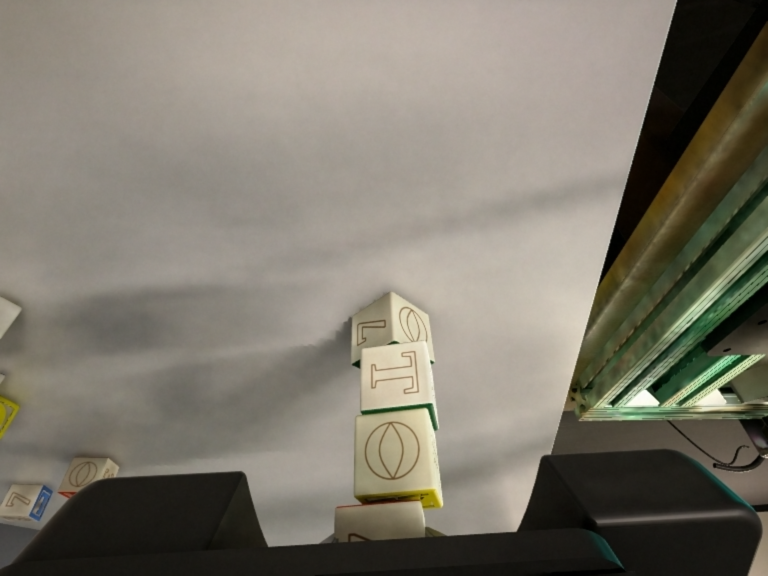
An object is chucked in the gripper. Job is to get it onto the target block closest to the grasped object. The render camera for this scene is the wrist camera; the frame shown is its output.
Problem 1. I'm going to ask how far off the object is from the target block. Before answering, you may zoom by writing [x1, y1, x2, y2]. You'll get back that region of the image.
[310, 316, 570, 576]
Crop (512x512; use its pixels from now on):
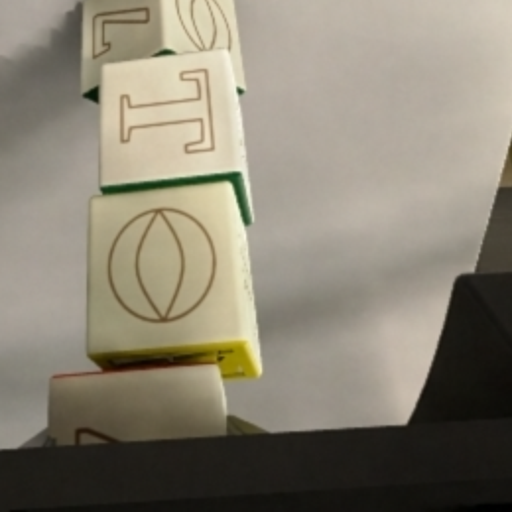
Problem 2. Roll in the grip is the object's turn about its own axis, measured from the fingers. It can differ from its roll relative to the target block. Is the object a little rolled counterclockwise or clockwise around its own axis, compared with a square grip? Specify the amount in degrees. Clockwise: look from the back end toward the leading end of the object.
Counterclockwise, 7.8°
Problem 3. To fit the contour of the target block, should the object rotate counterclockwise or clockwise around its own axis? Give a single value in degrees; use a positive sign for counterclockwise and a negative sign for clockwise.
4.6
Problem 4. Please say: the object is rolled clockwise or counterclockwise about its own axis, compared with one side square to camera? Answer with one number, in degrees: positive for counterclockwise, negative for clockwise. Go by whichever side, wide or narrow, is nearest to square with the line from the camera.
6.5
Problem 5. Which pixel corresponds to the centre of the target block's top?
(179, 368)
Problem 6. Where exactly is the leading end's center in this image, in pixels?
(142, 383)
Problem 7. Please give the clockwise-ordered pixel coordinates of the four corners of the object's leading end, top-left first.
(47, 374), (218, 358), (225, 391), (79, 404)
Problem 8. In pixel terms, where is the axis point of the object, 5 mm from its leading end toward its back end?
(144, 414)
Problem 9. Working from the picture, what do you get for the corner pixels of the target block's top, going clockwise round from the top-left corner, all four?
(83, 358), (249, 343), (263, 378), (120, 390)
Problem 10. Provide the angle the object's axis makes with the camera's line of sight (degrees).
79.8°
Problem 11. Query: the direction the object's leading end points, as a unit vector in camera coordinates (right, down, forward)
[-0.06, -0.76, 0.65]
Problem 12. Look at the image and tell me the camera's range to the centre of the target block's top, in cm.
16.7 cm
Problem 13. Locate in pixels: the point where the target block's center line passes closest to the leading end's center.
(179, 382)
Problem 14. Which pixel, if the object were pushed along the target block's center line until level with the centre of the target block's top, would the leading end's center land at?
(142, 370)
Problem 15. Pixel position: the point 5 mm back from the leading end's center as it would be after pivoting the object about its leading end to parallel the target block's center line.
(143, 414)
